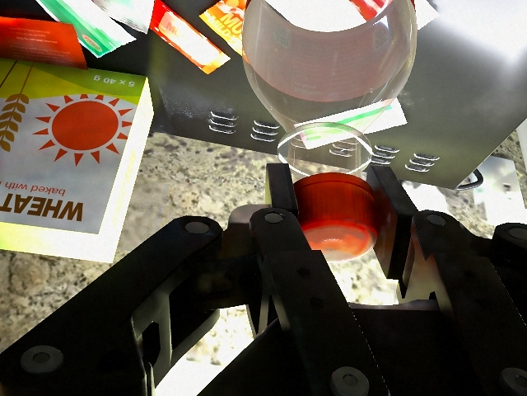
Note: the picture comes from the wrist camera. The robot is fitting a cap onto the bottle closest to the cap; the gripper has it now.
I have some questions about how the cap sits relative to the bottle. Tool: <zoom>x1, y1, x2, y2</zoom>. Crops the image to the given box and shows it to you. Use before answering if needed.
<zoom>230, 80, 450, 300</zoom>
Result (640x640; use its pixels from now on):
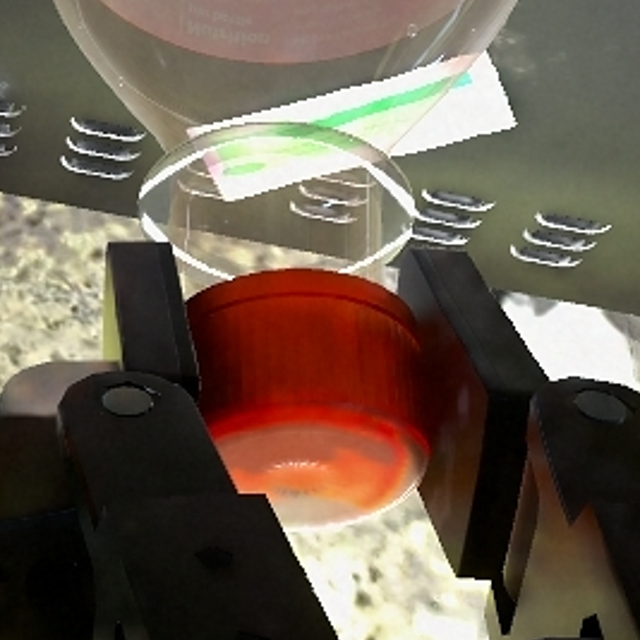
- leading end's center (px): [286, 345]
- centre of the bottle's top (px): [274, 222]
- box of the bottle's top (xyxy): [137, 131, 413, 299]
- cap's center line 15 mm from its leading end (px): [294, 462]
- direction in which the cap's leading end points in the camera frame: [0.01, -0.83, 0.55]
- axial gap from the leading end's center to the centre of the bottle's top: 18 mm
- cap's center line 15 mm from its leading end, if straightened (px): [284, 463]
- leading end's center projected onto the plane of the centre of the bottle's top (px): [288, 222]
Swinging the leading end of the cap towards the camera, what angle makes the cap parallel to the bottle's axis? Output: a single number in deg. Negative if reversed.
+0.7
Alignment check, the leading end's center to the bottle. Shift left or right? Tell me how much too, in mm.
left, 2 mm
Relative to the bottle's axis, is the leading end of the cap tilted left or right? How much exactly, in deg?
left, 4.2 deg
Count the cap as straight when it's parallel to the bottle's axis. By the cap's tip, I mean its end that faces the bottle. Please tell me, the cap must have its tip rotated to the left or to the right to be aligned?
To the right.
